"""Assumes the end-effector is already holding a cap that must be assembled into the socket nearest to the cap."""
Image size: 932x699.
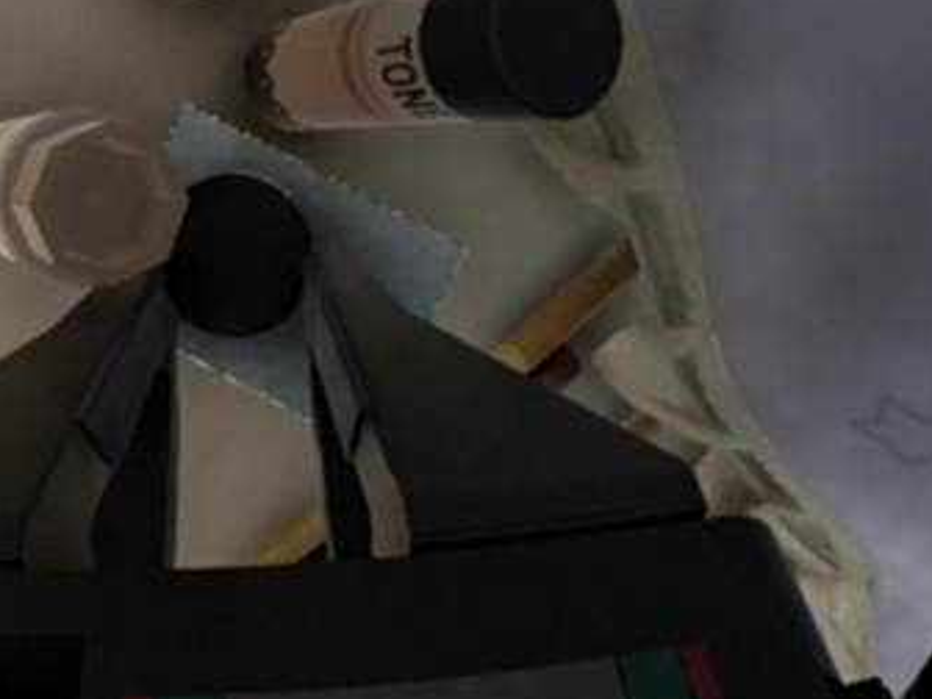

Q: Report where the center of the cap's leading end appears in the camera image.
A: [236, 241]
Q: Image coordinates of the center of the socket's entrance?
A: [233, 257]
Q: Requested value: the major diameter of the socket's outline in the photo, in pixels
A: 146
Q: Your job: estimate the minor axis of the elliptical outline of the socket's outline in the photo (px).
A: 143
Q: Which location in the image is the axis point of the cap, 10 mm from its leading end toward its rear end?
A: [233, 247]
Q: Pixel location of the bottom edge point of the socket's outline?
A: [233, 330]
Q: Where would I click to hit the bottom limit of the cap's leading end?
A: [236, 311]
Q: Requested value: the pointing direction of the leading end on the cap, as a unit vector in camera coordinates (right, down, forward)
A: [-0.03, -0.01, 1.00]
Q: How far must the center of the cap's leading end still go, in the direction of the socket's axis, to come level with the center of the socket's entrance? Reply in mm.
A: Hard to tell when looking along the axis: about 0 to 12 mm. A look from the side would help.
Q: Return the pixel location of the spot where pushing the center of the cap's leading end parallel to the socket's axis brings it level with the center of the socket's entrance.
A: [237, 241]
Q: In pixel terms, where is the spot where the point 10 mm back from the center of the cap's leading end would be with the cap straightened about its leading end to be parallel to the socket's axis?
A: [228, 238]
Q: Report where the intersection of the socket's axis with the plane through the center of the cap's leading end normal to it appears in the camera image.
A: [232, 256]
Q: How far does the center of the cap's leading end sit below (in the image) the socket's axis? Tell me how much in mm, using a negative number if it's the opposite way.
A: -2.2
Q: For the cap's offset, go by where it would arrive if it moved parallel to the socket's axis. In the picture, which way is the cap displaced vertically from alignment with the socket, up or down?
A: Up
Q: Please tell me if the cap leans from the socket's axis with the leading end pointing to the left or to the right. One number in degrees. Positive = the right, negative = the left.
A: -4
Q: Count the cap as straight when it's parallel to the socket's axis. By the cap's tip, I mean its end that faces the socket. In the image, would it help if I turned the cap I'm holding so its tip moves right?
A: Yes
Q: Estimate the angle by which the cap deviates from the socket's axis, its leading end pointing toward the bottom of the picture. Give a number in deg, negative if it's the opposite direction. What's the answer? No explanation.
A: -7
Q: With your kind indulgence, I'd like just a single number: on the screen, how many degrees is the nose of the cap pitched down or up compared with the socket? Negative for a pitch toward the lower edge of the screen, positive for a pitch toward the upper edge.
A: +7°
